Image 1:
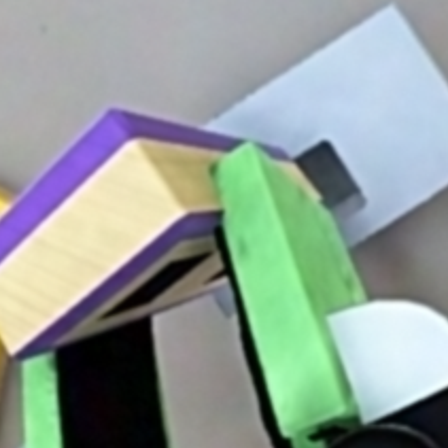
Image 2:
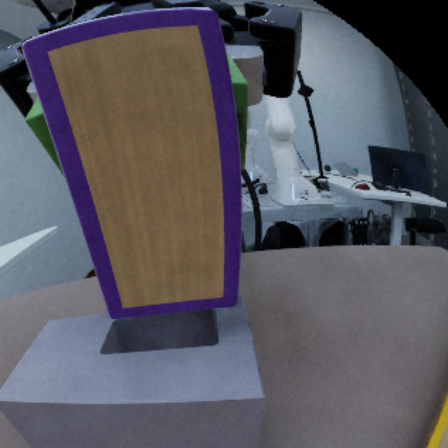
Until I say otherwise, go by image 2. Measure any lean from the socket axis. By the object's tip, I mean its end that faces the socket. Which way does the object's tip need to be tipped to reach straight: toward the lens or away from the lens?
Toward the lens, by 11°.

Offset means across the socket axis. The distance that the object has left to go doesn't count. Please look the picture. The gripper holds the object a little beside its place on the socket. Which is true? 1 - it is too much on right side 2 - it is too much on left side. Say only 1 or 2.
1

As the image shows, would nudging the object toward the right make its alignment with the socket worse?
Yes

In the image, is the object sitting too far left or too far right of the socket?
Right

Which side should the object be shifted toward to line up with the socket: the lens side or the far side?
the far side

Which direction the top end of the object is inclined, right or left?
It is inclined to the right.

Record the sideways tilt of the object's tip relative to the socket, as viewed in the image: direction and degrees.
Left, 4°

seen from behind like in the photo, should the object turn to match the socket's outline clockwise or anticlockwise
clockwise

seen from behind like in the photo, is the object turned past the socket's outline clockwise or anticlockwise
anticlockwise

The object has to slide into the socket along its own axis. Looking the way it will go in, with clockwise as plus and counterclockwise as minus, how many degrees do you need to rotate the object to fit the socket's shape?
+8°

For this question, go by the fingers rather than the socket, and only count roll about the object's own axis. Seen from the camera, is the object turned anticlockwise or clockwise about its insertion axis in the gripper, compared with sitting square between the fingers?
Anticlockwise
